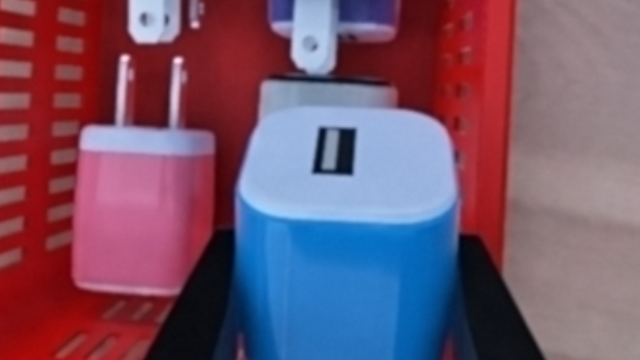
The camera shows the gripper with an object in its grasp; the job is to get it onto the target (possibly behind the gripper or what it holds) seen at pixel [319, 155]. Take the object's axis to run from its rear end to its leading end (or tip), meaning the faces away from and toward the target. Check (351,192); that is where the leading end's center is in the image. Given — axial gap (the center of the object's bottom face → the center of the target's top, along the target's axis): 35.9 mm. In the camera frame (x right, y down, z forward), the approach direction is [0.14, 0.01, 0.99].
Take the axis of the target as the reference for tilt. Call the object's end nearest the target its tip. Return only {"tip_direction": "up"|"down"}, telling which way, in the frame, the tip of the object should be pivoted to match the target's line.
{"tip_direction": "down"}
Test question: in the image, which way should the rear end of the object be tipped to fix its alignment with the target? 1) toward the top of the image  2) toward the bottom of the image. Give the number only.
1
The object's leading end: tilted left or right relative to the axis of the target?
left
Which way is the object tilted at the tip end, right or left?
Left
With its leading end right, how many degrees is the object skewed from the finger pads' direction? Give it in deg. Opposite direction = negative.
2
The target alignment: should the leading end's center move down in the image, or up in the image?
up
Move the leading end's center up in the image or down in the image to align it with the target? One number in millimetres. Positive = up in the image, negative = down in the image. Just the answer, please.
4.2
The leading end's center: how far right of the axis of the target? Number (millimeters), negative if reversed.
10.2
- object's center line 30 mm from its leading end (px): (342,319)
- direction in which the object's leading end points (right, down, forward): [0.08, -0.47, 0.88]
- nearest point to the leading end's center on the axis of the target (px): (289,166)
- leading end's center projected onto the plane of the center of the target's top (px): (368,176)
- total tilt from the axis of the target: 29°
